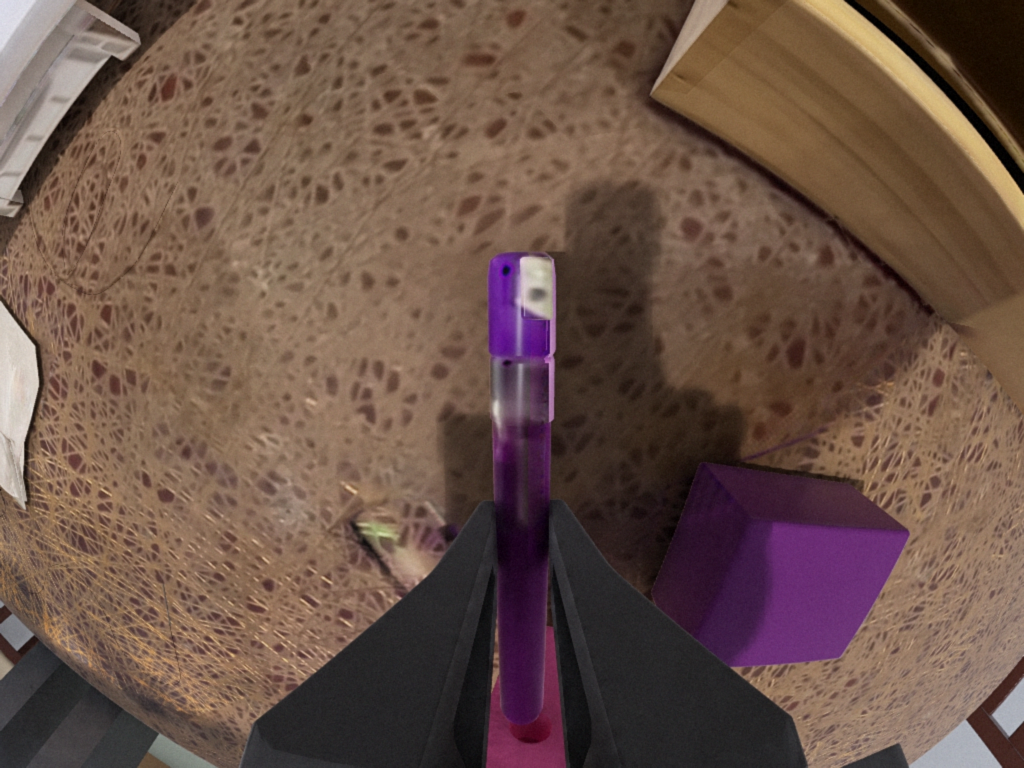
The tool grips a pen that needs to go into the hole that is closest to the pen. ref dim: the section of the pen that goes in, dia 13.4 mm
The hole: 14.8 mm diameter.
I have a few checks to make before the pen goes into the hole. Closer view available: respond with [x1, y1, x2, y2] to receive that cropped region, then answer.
[410, 580, 590, 760]
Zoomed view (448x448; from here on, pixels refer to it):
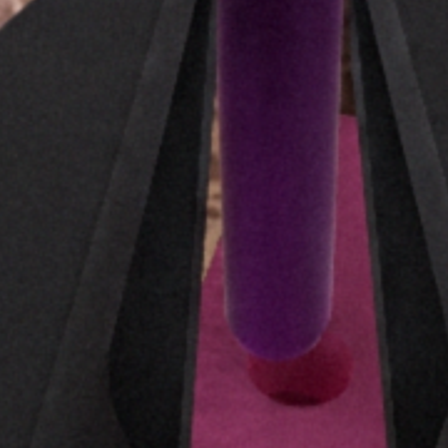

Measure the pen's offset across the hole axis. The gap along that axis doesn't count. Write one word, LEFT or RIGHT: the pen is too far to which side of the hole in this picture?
LEFT

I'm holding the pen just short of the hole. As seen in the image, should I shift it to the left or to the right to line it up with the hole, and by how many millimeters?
To the right, 3.7 mm

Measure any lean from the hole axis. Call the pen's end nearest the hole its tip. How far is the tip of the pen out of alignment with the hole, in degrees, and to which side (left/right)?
4 degrees, right

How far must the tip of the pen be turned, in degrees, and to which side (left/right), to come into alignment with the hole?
4 degrees, left

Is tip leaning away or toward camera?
toward

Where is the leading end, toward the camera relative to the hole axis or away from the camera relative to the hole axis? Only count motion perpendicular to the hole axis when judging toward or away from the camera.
Toward
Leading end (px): (277, 328)
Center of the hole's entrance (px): (300, 364)
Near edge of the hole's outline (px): (294, 406)
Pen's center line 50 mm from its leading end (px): (279, 35)
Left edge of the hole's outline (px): (246, 357)
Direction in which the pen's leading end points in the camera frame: [0.01, 0.98, 0.20]

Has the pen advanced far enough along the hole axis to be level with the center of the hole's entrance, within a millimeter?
No
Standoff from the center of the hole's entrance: 12.2 mm
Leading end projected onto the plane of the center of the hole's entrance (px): (270, 378)
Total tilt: 5°
